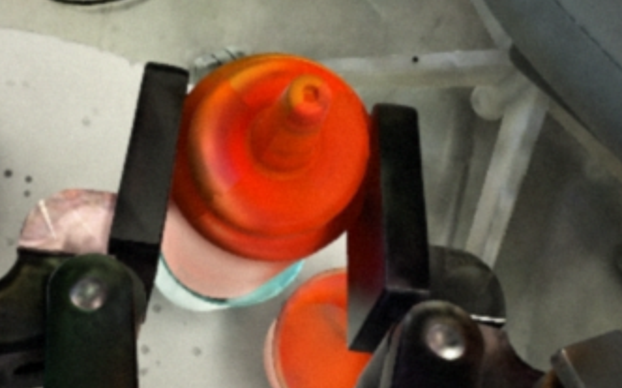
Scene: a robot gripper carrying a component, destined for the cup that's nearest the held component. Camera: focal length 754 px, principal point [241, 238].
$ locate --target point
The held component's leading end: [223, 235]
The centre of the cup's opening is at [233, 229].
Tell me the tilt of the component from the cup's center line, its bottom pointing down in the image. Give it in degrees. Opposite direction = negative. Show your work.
Bottom at [223, 235]
50 mm back along its center line: [249, 216]
If it were straight, that would be at [268, 188]
The difference has a component of 28.6 px down in the image
At about 4.69 px/mm, that's 28.6 / 4.69 = 6.1 mm
Its tail end leans asin(6.1 / 50) = 7° that way, so its bottom points up in the image
Answer: -7
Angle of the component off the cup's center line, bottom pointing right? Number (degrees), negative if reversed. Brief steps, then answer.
Bottom at [223, 235]
50 mm back along its center line: [249, 216]
If it were straight, that would be at [268, 188]
The difference has a component of 18.6 px left
At about 4.7 px/mm, that's 18.6 / 4.7 = 4.0 mm
Its tail end leans asin(4.0 / 50) = 5° that way, so its bottom points right
Answer: +5
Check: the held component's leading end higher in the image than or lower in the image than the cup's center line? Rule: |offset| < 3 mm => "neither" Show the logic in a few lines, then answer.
Bottom at [223, 235], cup at [233, 229]
Gap along the axis ≈ 22.9 mm
Pushed straight in, it lands at [208, 250]
Its miss has a component of 22.9 px down in the image
Scale that way ≈ 3.24 px/mm
Offset = 22.9 / 3.24 = 7.1 mm
Answer: lower
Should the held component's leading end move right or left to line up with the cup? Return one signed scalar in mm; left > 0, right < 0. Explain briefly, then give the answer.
Bottom at [223, 235], cup at [233, 229]
Gap along the axis ≈ 22.9 mm
Pushed straight in, it lands at [208, 250]
Its miss has a component of 24.7 px left
Scale that way ≈ 3.25 px/mm
Offset = 24.7 / 3.25 = 7.6 mm
Answer: -7.6
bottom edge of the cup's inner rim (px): [233, 305]
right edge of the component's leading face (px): [284, 238]
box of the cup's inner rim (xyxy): [157, 157, 305, 302]
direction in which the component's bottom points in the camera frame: [-0.13, 0.08, 0.99]
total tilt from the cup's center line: 8 degrees
